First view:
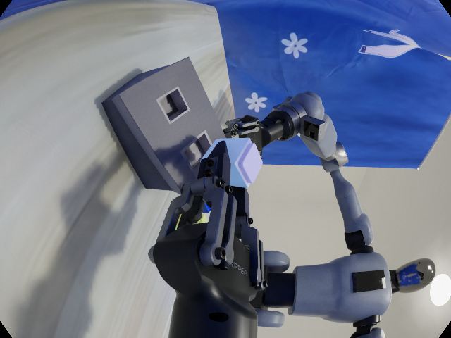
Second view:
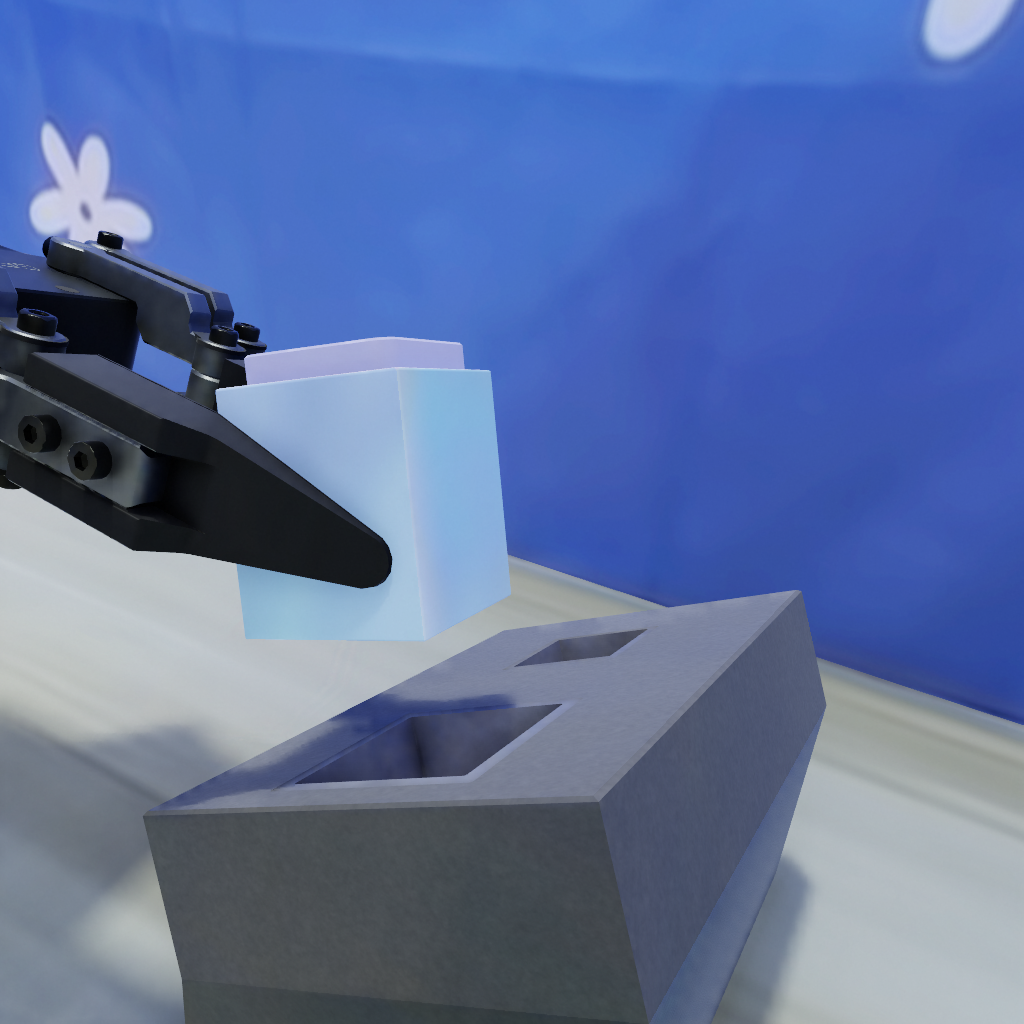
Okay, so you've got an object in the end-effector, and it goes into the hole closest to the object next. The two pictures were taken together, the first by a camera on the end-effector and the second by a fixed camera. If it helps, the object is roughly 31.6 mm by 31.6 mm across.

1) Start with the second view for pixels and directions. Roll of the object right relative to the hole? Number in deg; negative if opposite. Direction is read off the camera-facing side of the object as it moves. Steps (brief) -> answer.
Across its leading end, its midline runs from [304, 616] to [473, 616]
Matched to the hole, that would run from [310, 614] to [468, 618]
So it's rolled about 5° right
Final answer: +5
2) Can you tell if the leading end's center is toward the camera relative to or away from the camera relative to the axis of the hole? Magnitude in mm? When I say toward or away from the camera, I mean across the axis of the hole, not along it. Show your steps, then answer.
The second view: leading end at [385, 616], hole at [434, 742]
The first view: leading end at [215, 161], hole at [200, 154]
Let g be the gap along the axis, d the offset away from the second view's camera, and s the offset to the right in the second view
s ≈ -3.1 mm
In the second view it looks 21.3 mm out along the axis: 0.97 g + 0.24 d = 21.3
In the first view it looks 15.6 mm out along the axis: 0.62 g - 0.78 d + 0.08 s = 15.6
Solving: g = 22.6 mm, d = -2.4 mm
Final answer: 2.4 mm toward
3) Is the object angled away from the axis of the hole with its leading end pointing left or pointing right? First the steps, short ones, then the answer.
Leading end at [385, 616]
30 mm back along its center line: [365, 431]
If it were straight, that would be at [343, 435]
The difference has a component of 22.5 px right
At about 6.3 px/mm, that's 22.5 / 6.3 = 3.6 mm
Its tail end leans asin(3.6 / 30) = 7° that way, so its leading end points left
Final answer: left
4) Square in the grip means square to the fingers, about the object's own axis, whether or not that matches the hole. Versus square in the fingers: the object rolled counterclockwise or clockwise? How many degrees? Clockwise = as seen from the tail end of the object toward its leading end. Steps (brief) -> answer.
Across its leading end, its midline runs from [304, 616] to [473, 616]
Square in the fingers, that would run from [303, 616] to [473, 615]
So it's rolled about 1° clockwise
Final answer: 1 degree clockwise
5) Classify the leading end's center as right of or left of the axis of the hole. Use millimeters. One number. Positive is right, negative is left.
-3.1
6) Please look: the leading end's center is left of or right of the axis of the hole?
left
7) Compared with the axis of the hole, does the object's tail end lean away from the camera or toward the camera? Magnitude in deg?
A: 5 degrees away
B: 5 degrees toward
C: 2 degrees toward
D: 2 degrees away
B
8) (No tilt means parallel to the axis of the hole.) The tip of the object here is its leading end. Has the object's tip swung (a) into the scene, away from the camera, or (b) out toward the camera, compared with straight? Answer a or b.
a
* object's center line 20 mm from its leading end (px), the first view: [232, 162]
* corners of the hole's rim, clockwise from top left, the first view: [182, 152], [204, 133], [216, 157], [197, 176]
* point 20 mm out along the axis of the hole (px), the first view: [213, 157]
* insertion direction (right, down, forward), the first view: [-0.71, -0.17, 0.69]
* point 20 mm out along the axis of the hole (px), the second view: [407, 625]
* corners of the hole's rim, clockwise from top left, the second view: [293, 784], [410, 717], [563, 703], [465, 775]
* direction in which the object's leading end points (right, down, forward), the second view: [0.09, 0.99, 0.10]
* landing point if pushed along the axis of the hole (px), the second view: [416, 750]
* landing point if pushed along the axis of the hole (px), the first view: [201, 158]
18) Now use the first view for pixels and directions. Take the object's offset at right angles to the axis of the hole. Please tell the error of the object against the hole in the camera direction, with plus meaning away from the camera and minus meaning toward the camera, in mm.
+2.1 mm
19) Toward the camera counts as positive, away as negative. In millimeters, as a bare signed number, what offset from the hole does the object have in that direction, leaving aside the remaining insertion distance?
-2.1
